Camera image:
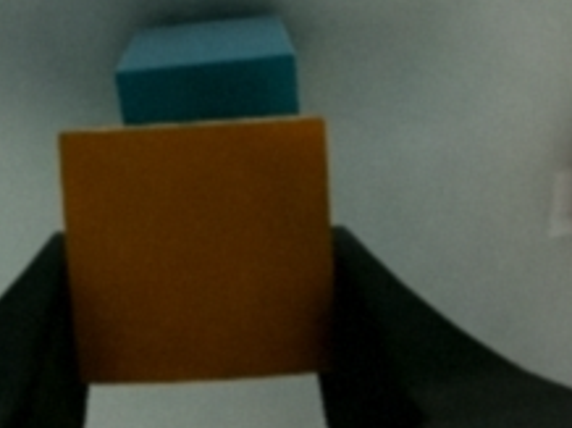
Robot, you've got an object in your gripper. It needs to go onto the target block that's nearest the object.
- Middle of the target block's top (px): [214, 146]
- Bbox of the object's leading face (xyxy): [101, 115, 303, 314]
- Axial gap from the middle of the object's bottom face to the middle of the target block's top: 20.1 mm
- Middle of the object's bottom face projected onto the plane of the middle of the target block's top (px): [204, 175]
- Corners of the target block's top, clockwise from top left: [112, 72], [296, 52], [307, 213], [140, 230]
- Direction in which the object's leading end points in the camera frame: [-0.03, 0.01, 1.00]
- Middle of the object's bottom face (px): [203, 218]
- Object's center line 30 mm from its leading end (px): [199, 246]
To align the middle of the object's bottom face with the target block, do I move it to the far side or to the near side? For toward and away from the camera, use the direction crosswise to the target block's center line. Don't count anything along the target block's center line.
Near side
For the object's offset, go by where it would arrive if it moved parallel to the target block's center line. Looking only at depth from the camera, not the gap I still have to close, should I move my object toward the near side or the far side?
Toward the near side.
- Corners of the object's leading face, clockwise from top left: [101, 126], [294, 115], [303, 304], [115, 314]
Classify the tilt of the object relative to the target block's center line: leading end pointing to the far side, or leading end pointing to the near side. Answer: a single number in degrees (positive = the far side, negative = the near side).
21
